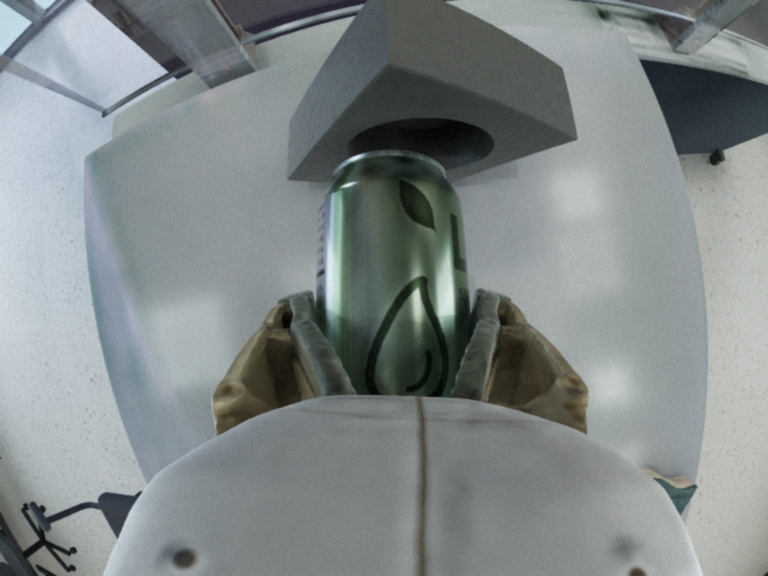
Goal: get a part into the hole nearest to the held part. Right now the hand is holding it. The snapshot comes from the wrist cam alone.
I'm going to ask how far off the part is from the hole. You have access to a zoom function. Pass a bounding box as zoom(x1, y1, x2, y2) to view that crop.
zoom(130, 90, 560, 520)
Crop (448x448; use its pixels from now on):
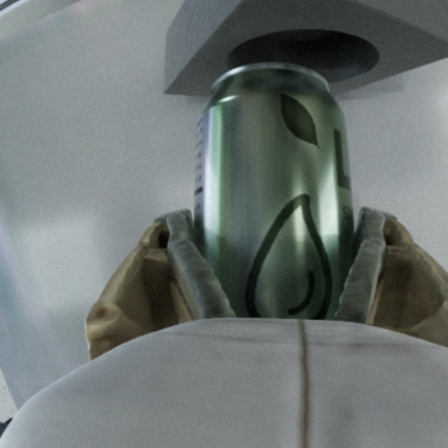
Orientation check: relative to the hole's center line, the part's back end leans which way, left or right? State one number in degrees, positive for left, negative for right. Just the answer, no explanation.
-1
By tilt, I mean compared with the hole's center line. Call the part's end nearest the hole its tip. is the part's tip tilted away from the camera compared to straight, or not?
yes
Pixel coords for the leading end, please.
[270, 92]
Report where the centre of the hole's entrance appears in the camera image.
[303, 62]
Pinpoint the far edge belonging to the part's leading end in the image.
[273, 115]
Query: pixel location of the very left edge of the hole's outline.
[227, 66]
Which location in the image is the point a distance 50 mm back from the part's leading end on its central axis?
[273, 200]
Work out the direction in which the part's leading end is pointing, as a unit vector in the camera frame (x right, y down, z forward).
[-0.02, -0.99, 0.16]
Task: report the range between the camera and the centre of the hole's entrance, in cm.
17.2 cm
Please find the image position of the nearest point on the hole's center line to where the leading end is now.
[304, 91]
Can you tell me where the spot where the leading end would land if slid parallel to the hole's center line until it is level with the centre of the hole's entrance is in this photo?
[269, 62]
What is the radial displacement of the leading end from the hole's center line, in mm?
15.8 mm
